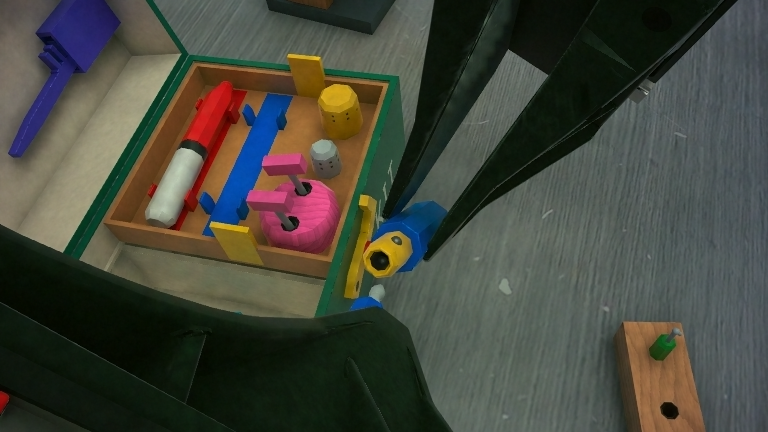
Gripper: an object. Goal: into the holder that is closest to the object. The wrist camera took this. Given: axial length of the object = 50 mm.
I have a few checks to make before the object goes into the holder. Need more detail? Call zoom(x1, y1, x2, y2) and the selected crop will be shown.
zoom(340, 220, 440, 320)
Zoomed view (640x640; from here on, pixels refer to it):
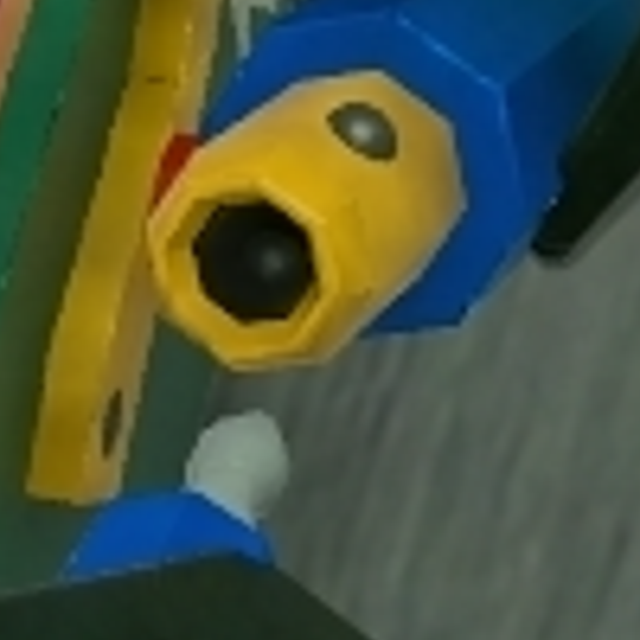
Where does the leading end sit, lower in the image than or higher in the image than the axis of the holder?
lower
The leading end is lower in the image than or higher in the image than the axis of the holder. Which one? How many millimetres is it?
6 mm lower
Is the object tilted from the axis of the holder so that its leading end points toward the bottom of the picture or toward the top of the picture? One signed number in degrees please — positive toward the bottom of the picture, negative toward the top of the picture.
-3.2
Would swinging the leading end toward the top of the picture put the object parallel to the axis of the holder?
no
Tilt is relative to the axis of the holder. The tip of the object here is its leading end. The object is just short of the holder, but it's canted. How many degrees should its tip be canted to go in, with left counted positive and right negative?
-7.2°
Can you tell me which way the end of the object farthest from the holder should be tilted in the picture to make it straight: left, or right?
Left
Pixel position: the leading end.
[259, 427]
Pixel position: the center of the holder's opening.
[242, 268]
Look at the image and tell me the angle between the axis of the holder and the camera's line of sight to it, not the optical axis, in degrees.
26.3
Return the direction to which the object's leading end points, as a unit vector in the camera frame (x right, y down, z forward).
[0.20, -0.29, 0.94]
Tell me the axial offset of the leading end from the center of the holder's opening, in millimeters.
5
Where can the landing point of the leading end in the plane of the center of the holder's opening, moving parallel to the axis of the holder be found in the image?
[296, 389]
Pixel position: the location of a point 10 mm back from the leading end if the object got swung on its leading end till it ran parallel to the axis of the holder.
[185, 503]
